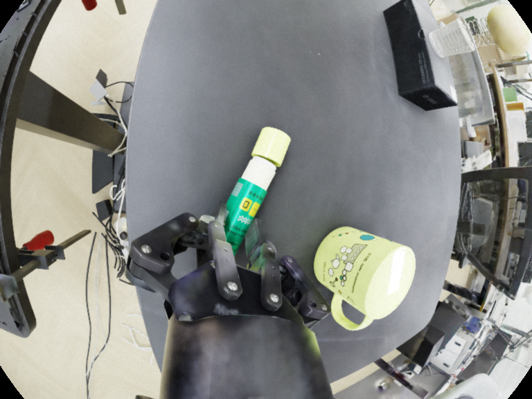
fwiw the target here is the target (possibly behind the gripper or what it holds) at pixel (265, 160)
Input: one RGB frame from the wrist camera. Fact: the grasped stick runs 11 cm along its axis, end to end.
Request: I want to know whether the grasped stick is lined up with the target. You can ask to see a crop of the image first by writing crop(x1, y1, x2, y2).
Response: crop(180, 120, 320, 260)
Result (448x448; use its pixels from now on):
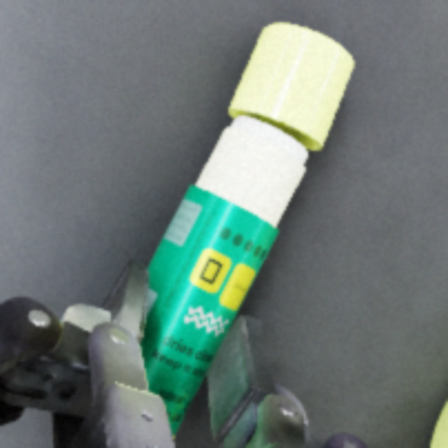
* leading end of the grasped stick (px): [272, 135]
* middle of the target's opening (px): [274, 130]
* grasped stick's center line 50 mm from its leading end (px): [196, 283]
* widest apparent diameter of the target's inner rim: 91 px
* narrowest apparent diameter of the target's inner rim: 17 px
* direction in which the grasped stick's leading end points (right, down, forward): [0.45, -0.89, 0.06]
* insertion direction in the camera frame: [0.37, -0.93, 0.02]
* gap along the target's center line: 2.0 mm
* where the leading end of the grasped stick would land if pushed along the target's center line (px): [275, 129]
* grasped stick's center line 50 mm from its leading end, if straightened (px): [211, 289]
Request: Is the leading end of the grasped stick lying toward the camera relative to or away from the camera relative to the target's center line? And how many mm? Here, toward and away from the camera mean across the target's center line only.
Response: Hard to tell from this view: somewhere between 6.0 mm toward and 10.0 mm away. A closer look or another angle would help.
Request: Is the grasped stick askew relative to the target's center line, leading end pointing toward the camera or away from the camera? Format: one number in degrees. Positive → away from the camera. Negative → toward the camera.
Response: 2
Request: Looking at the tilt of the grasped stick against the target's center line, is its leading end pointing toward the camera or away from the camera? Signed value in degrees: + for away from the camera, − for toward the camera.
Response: 2
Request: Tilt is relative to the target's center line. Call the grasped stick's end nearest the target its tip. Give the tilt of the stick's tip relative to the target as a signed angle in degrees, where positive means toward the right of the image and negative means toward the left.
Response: +6°
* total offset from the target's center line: 1.0 mm
